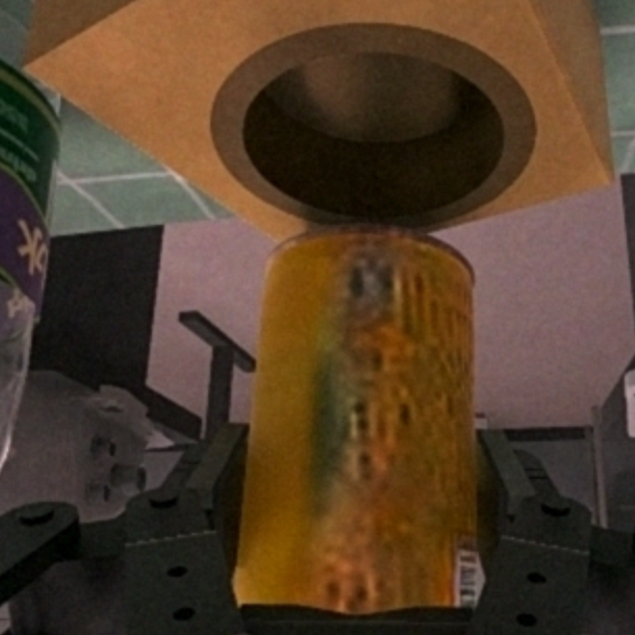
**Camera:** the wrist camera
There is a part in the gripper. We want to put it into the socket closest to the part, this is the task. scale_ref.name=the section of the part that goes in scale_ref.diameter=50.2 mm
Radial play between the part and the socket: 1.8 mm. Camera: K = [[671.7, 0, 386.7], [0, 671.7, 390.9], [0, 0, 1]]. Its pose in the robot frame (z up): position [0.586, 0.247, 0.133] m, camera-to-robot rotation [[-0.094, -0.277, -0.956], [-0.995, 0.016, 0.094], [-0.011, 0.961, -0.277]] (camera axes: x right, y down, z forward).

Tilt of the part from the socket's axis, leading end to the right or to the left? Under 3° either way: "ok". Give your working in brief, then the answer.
Leading end at x=369, y=277
50 mm back along its center line: x=361, y=484
If it were straight, that would be at x=365, y=485
The difference has a component of 4.8 px to the left
At about 4.56 px/mm, that's 4.8 / 4.56 = 1.1 mm
Its tail end leans asin(1.1 / 50) = 1° that way, so its leading end points to the right
Answer: ok

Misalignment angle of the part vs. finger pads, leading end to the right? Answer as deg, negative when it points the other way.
1

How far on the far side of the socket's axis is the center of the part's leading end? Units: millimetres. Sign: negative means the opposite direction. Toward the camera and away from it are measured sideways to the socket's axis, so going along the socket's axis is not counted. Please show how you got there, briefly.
Leading end at x=369, y=277, socket at x=373, y=150
Gap along the axis ≈ 16.0 mm
Pushed straight in, it lands at x=371, y=218
Its miss has a component of 67.5 px further from the camera
Scale that way ≈ 2.49 px/mm
Offset = 67.5 / 2.49 = 27.1 mm
Answer: 27.1

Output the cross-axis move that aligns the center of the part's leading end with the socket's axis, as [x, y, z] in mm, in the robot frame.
[26.8, -3.8, 0.0]

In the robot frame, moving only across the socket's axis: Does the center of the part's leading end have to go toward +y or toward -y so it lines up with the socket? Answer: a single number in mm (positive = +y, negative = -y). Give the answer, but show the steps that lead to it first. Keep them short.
Move to the right ≈ 0.3 mm, along [-0.13, -0.99, 0.00]
Move further from the camera ≈ -27.1 mm, along [-0.99, 0.13, 0.00]
y: 0.3 × -0.99 + -27.1 × 0.13 = -3.8 mm
Answer: -3.8

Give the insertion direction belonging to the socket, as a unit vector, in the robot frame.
[0.00, 0.00, -1.00]

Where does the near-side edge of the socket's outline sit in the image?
x=376, y=52

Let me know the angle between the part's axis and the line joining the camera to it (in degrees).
64

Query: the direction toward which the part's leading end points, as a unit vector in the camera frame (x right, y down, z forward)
[0.03, -0.96, 0.29]

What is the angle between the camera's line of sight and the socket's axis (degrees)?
54
